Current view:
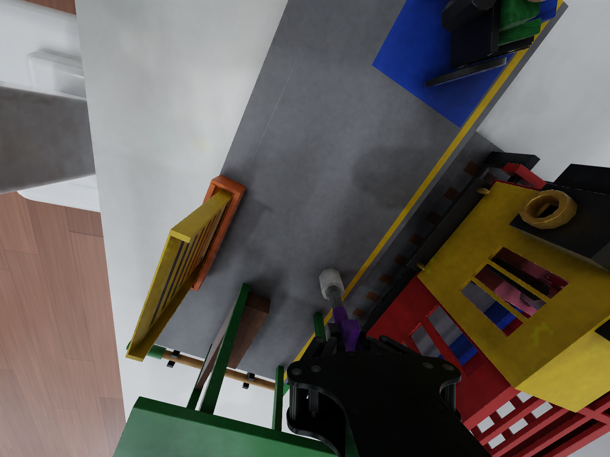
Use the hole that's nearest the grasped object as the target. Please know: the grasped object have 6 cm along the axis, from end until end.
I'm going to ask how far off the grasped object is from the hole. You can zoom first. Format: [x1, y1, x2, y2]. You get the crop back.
[270, 250, 370, 350]
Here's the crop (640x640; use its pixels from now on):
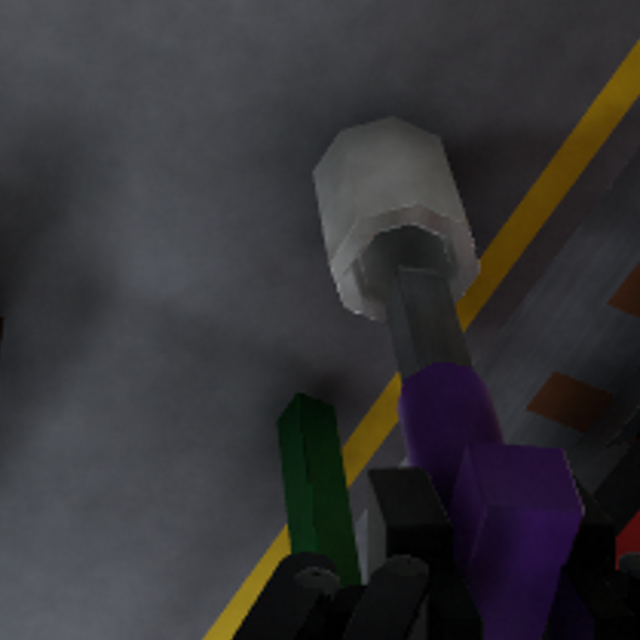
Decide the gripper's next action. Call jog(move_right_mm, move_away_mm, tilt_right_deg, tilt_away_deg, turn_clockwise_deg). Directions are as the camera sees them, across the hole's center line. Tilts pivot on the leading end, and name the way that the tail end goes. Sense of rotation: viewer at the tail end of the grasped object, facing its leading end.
jog(-0.5, -2.6, 0, 0, 0)
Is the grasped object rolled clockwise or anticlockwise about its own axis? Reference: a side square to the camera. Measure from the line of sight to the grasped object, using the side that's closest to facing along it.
clockwise
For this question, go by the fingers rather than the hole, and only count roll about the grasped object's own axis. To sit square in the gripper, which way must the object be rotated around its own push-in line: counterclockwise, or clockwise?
It must be rotated counterclockwise, by 7 degrees.
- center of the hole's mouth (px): [405, 267]
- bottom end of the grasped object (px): [412, 282]
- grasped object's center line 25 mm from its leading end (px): [443, 401]
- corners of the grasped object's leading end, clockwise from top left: [395, 262], [438, 266], [429, 301], [386, 297]
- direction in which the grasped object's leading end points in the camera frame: [-0.05, -0.39, 0.92]
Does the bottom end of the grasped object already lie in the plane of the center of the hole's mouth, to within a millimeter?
yes
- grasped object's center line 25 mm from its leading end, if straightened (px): [442, 400]
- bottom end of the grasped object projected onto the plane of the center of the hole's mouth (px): [412, 280]
